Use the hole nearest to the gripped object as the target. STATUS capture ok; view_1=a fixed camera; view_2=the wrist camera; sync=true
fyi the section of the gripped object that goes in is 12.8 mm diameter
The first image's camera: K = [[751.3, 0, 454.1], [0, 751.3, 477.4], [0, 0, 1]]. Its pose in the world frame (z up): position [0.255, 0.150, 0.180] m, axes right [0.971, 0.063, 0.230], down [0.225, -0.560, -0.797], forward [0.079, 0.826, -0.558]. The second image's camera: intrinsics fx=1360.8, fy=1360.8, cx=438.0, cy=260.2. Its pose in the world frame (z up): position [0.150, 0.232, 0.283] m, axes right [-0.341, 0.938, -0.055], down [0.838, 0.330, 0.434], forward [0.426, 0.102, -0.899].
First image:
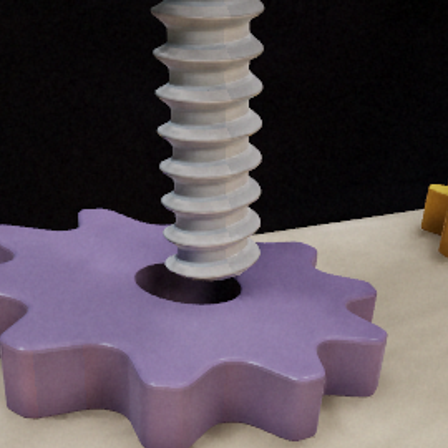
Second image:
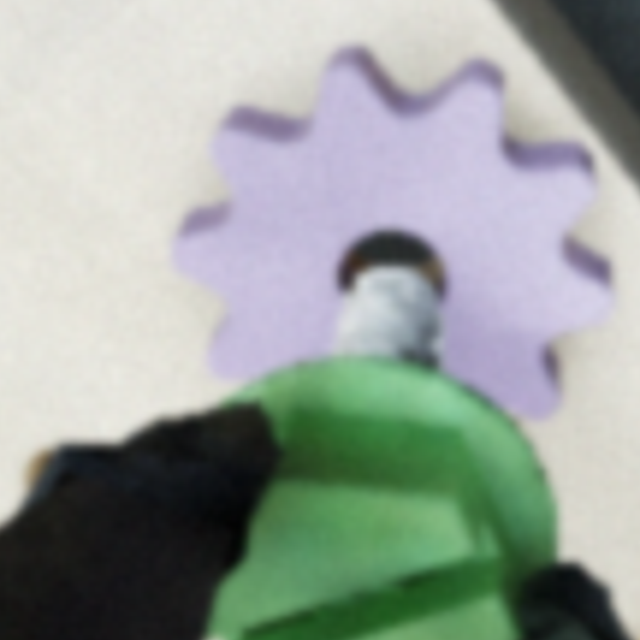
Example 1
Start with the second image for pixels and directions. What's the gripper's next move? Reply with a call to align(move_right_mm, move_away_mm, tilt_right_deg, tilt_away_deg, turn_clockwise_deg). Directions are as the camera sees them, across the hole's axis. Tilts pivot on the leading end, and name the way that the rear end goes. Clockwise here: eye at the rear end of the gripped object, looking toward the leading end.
align(-0.5, -2.3, -1, 4, 0)
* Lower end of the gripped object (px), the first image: (209, 269)
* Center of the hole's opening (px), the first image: (189, 281)
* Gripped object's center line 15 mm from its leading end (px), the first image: (206, 148)
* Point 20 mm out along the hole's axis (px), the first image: (195, 120)
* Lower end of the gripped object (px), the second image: (392, 306)
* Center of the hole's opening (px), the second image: (392, 280)
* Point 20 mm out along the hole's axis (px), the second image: (376, 364)
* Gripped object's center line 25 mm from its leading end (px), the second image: (376, 405)
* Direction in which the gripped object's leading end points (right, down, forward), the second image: [0.03, -0.38, 0.93]
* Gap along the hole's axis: 2.0 mm
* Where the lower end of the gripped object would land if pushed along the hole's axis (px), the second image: (393, 298)
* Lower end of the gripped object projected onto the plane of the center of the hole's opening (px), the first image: (208, 283)
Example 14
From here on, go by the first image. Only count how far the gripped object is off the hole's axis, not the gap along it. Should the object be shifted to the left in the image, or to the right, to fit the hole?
It should be shifted to the left.
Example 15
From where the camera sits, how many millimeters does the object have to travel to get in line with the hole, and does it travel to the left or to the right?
2.4 mm, to the left
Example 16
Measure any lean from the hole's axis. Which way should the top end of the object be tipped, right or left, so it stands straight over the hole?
It should be tipped right.
